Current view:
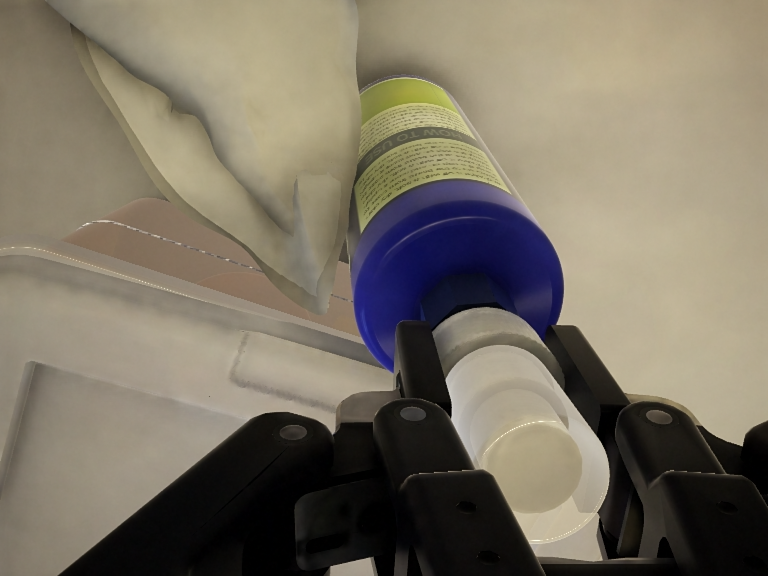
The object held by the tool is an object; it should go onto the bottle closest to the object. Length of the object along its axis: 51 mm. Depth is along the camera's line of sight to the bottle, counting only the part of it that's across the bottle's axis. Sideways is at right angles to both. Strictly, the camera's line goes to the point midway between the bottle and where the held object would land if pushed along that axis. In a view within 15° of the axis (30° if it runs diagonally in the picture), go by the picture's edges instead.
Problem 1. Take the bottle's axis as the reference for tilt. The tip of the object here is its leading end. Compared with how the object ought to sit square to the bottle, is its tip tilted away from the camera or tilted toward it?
Away from the camera
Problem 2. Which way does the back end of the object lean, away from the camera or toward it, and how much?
Toward the camera, 13 degrees.
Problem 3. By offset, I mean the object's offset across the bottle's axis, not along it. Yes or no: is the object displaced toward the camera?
No
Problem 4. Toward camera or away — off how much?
3.2 mm away from the camera.
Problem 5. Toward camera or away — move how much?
3.2 mm toward the camera.
